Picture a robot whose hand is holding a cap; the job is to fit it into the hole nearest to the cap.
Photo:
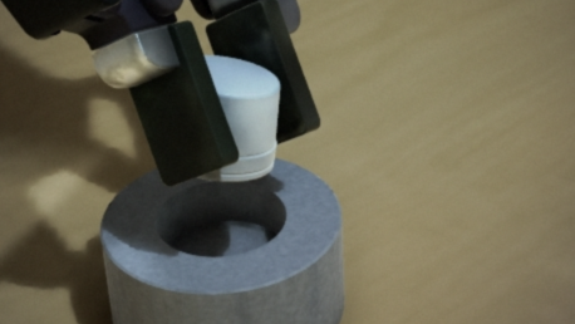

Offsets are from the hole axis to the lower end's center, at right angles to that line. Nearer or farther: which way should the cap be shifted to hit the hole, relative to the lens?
Farther
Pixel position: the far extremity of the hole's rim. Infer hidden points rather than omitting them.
[217, 181]
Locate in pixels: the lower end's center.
[212, 156]
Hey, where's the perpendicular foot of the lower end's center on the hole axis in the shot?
[214, 151]
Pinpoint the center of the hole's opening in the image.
[220, 217]
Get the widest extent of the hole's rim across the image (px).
132 px
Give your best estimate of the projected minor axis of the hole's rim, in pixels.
75 px
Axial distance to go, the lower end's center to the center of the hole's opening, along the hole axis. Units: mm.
21.4 mm
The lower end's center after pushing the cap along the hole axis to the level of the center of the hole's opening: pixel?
[217, 222]
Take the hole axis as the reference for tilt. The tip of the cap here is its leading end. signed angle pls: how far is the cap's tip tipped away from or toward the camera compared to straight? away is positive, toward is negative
-9°
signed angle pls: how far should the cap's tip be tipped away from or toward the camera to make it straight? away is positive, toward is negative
+9°
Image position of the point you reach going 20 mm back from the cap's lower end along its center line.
[223, 85]
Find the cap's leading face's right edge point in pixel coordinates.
[273, 163]
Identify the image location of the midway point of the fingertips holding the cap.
[245, 157]
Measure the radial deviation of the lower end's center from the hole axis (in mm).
2.4 mm
